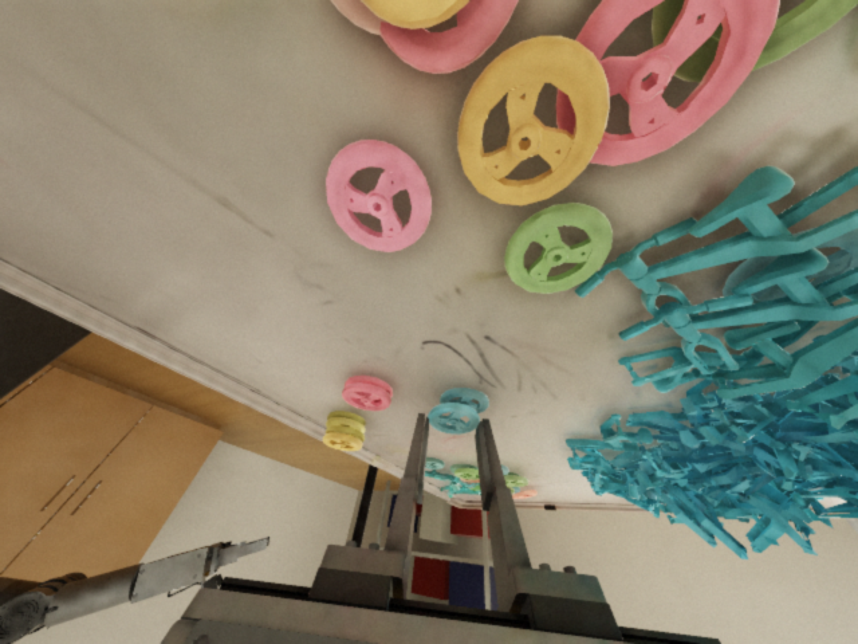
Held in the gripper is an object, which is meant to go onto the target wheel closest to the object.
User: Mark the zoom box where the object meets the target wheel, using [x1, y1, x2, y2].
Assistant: [410, 330, 550, 470]
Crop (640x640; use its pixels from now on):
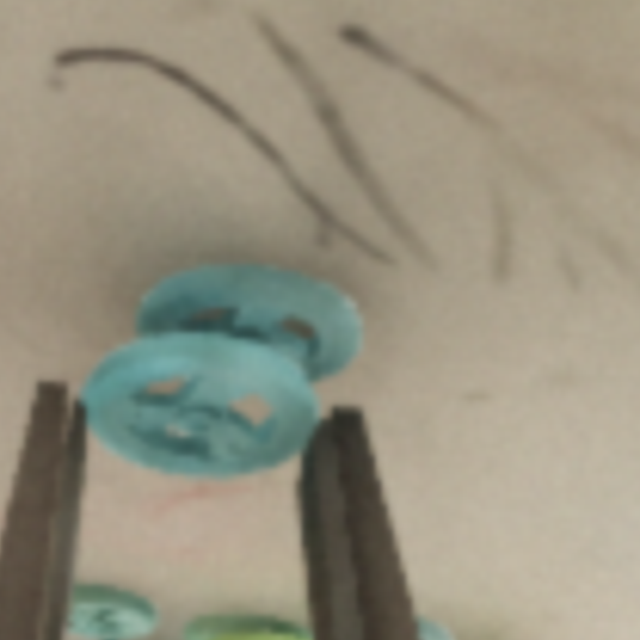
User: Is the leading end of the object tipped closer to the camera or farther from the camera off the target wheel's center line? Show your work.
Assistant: If it were straight, the object would be seen about 66° from end-on
It's seen about 60° from end-on
Its back end leans 66 - 60 = 6° closer to the camera, so its leading end points farther from the camera
So: farther
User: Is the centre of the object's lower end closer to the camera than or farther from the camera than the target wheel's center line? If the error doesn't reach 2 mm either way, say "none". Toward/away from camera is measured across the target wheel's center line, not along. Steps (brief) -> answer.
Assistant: Leading end at (199, 391), target wheel at (246, 348)
Gap along the axis ≈ 6.3 mm
Pushed straight on, it lands at (201, 346)
Its miss has a component of 0.7 px farther from the camera
Scale that way ≈ 3.38 px/mm
Offset = 0.7 / 3.38 = 0.2 mm
So: none
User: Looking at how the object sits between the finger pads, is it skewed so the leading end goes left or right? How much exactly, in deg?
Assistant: Hard to tell from this view: probably between 10° left and 28° right. I'd look again from closer, or from another side.
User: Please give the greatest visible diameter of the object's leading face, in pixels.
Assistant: 229 px
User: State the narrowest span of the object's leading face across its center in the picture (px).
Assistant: 123 px
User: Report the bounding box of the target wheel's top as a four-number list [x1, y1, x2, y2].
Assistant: [136, 293, 359, 395]
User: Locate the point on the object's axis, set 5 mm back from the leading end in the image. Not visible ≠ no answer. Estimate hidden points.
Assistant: (199, 427)
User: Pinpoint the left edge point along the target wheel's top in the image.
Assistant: (134, 341)
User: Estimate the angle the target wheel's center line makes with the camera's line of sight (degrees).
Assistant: 64°
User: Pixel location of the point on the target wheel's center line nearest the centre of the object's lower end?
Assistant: (246, 393)
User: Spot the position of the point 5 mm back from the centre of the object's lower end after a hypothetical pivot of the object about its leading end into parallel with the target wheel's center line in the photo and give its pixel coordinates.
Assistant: (198, 429)
